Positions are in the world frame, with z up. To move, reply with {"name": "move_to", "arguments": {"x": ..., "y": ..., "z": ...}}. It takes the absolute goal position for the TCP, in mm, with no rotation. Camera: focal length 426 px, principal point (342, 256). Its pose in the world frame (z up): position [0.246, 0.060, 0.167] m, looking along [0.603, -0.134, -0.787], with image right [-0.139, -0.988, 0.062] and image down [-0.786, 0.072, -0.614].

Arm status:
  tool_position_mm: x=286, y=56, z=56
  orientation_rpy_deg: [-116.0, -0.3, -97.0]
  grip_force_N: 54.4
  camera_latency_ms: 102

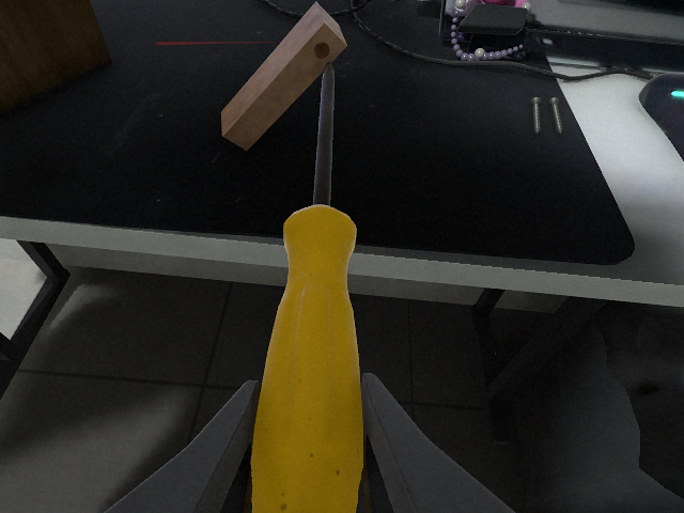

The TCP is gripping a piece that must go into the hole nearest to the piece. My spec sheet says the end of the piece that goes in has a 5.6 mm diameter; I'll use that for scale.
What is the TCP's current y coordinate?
56 mm
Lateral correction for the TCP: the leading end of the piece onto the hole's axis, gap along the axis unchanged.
{"name": "move_to", "arguments": {"x": 286, "y": 59, "z": 59}}
